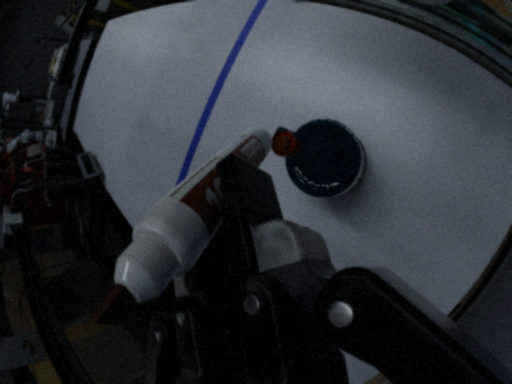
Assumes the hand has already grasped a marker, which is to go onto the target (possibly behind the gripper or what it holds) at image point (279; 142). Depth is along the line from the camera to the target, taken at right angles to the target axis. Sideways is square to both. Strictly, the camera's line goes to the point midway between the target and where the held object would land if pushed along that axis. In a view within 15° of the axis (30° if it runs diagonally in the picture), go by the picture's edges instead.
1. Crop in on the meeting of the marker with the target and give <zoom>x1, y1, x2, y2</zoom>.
<zoom>220, 80, 320, 180</zoom>
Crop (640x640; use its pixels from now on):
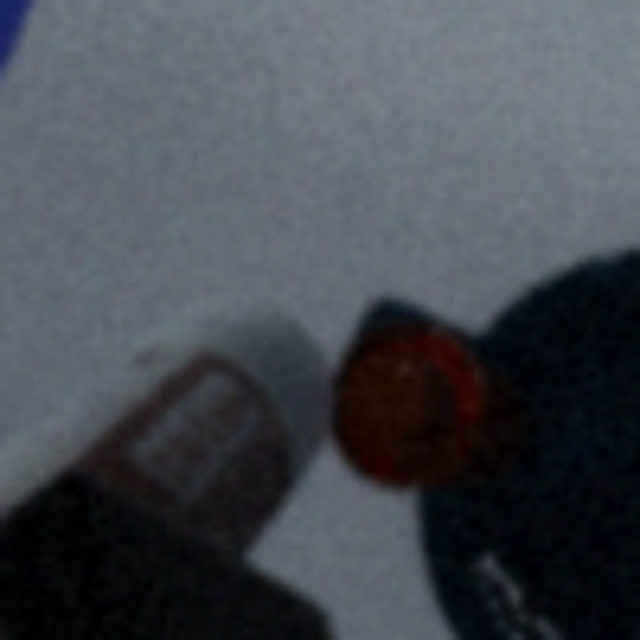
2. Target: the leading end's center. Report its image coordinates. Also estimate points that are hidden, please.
[236, 394]
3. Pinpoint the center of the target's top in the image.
[382, 398]
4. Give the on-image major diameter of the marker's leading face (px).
201
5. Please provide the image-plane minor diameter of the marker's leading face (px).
186
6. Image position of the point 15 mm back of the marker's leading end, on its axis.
[189, 444]
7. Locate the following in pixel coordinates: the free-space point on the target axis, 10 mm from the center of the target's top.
[341, 386]
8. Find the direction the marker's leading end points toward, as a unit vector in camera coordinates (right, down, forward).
[0.26, -0.47, 0.84]
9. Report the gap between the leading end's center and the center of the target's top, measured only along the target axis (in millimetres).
27.0
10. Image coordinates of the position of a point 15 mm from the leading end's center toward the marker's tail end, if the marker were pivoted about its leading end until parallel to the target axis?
[143, 372]
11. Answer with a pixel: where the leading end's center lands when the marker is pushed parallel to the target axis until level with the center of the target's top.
[364, 426]
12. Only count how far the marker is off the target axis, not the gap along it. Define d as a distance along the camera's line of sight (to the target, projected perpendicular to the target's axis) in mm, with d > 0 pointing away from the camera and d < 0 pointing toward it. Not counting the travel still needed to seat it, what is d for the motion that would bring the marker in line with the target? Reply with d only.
-1.2
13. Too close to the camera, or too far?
Too far.
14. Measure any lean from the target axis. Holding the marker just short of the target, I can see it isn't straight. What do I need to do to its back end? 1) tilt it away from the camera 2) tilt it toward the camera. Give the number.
1
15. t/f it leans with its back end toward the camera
true
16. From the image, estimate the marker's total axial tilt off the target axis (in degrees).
27.1
